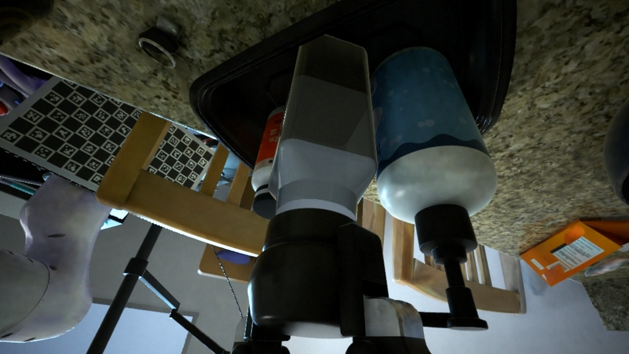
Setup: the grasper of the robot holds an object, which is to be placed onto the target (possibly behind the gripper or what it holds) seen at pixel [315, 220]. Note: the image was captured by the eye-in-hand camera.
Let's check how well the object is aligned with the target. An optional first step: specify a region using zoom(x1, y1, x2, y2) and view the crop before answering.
zoom(240, 164, 430, 354)
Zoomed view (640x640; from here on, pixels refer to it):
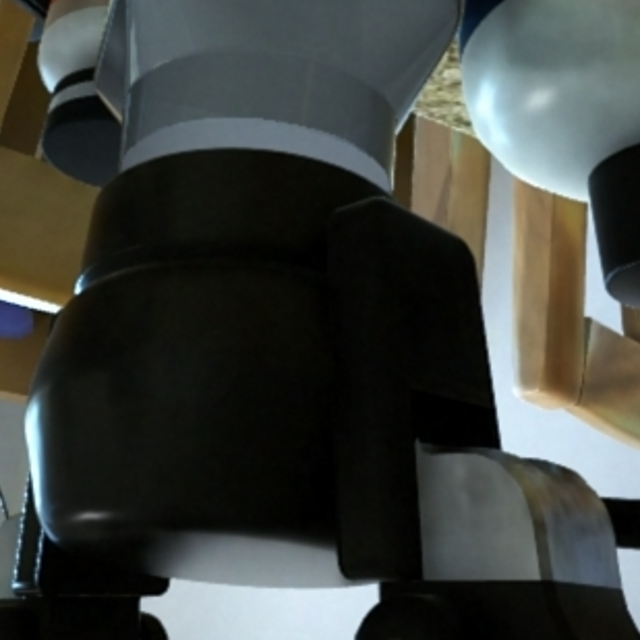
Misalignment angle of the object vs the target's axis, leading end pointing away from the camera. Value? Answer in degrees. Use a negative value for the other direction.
4
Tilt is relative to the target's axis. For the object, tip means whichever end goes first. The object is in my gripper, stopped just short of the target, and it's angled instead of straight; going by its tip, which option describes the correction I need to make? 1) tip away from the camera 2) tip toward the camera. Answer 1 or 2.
2
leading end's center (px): [252, 230]
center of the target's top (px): [252, 191]
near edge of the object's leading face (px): [259, 144]
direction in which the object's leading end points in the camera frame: [0.08, -0.77, 0.63]
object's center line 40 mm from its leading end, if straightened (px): [225, 542]
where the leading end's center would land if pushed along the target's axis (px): [255, 191]
